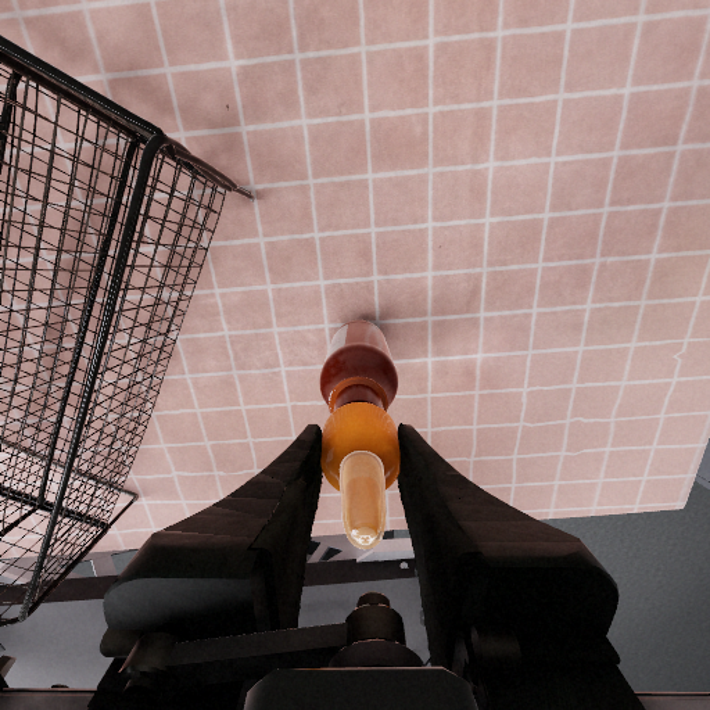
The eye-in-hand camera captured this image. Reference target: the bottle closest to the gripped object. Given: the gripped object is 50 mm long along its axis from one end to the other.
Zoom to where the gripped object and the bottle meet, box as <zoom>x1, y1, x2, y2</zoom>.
<zoom>230, 360, 490, 620</zoom>
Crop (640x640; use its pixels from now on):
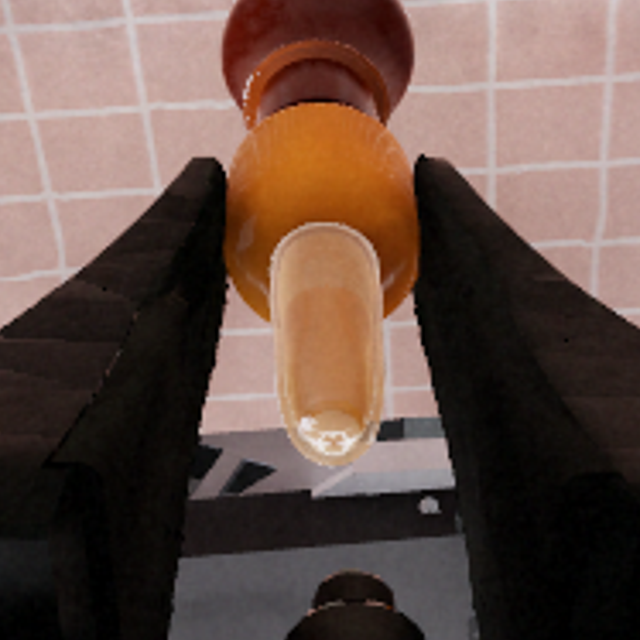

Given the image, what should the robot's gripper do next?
Swing the gripped object's rear end 3.6 degrees further from the camera, pivoting on its leading end. Then guide it straight on.

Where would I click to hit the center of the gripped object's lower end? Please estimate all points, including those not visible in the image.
[319, 186]

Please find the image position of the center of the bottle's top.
[318, 155]

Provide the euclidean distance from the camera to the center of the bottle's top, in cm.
13.2 cm

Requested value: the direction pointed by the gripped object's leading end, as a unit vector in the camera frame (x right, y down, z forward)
[0.01, -0.25, 0.97]

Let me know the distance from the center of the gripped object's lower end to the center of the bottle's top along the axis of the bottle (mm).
10.0

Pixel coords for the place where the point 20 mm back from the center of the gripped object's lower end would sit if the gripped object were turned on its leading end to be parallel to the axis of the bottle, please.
[320, 266]

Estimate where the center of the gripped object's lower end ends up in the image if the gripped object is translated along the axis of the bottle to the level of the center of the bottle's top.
[319, 155]
